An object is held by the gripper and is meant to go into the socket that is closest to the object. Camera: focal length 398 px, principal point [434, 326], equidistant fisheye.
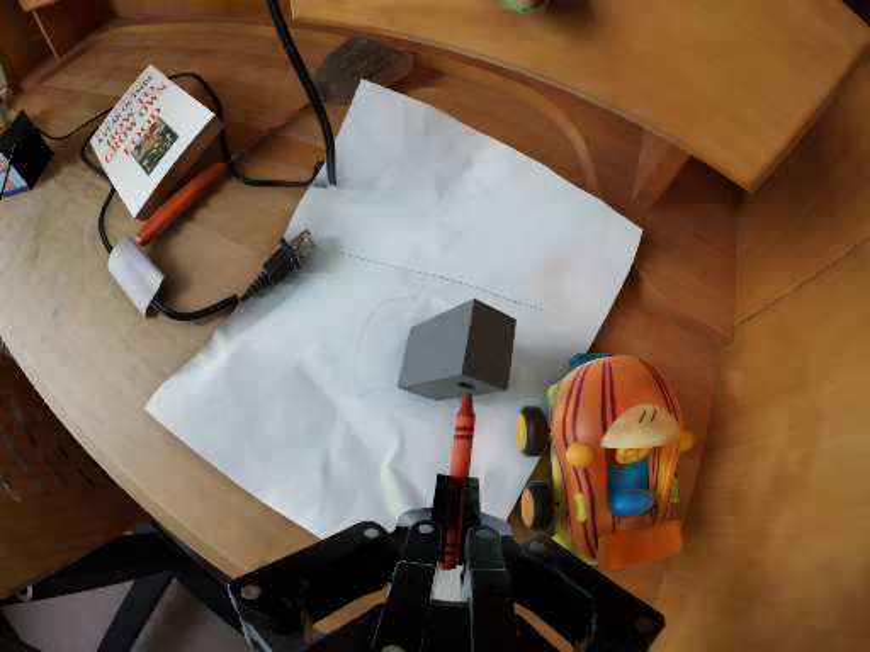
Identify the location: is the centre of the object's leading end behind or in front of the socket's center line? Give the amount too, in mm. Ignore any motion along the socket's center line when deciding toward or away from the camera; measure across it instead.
Hard to tell from this view: probably between 6.0 mm behind and 19.0 mm behind. I'd look again from closer, or from another side.
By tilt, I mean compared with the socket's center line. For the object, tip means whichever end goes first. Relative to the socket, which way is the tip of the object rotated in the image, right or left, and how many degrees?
Left, 4 degrees
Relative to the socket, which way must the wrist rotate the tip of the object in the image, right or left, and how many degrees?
Right, 4 degrees
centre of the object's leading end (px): [468, 392]
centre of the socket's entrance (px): [468, 386]
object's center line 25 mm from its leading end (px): [463, 443]
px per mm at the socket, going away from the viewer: 0.5
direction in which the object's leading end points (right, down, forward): [0.12, -0.93, 0.35]
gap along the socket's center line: 1.3 mm
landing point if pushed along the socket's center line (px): [469, 390]
